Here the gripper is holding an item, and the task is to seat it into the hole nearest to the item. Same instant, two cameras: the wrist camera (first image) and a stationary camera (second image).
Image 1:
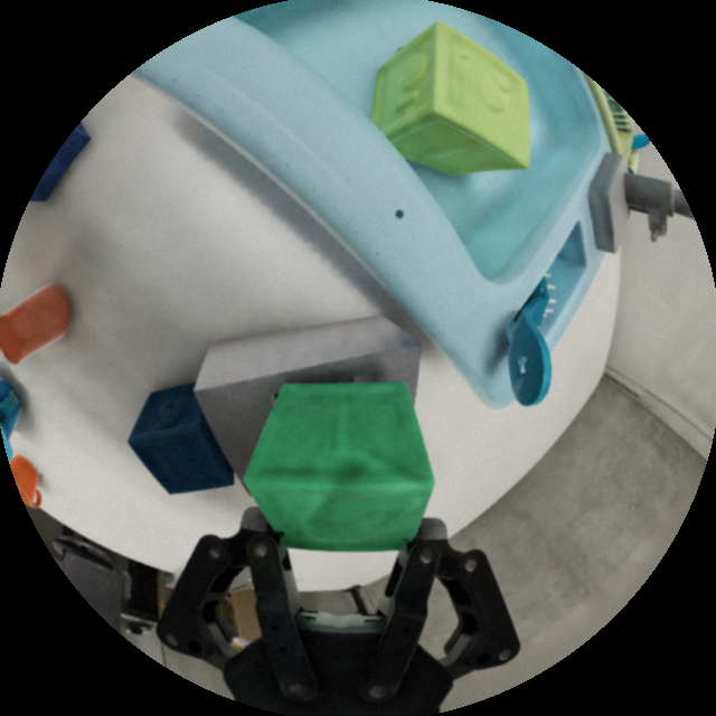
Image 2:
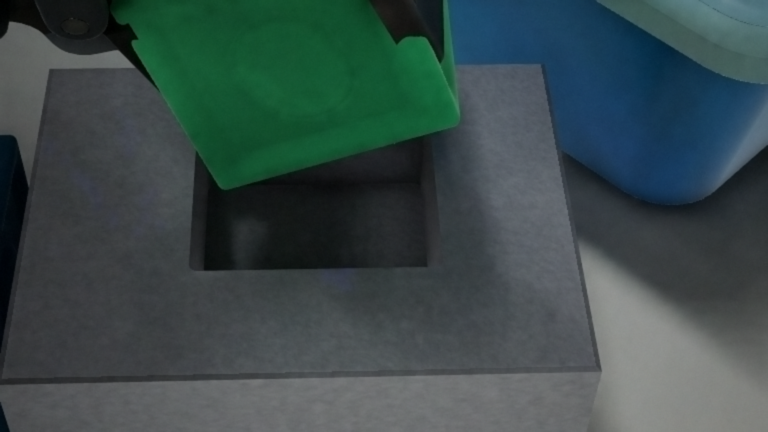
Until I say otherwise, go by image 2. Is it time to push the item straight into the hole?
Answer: Not yet. Swing the item's tail end 21° to the right and 2° nearer to the camera, pivoting on its leading end. Shift the item 5.3 mm to the left and 11.9 mm nearer to the camera. Then guide it straight in.
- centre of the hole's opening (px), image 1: [328, 422]
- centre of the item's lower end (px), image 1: [347, 427]
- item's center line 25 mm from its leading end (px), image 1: [344, 467]
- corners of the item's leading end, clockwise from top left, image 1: [282, 382], [407, 379], [398, 461], [301, 461]
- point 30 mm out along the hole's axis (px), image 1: [344, 461]
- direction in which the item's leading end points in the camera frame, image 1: [0.00, -0.45, 0.89]
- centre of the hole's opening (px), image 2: [315, 176]
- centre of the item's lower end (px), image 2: [338, 78]
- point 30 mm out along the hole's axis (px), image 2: [313, 80]
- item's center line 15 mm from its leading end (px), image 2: [313, 29]
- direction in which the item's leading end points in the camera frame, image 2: [0.33, 0.64, 0.69]
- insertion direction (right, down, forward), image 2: [-0.03, 0.66, 0.75]
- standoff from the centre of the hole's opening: 19.5 mm
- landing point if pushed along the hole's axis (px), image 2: [337, 139]
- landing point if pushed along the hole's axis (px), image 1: [335, 404]
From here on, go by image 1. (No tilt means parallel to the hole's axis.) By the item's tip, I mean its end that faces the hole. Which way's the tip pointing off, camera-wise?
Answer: Away from the camera.
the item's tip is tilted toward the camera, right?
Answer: no
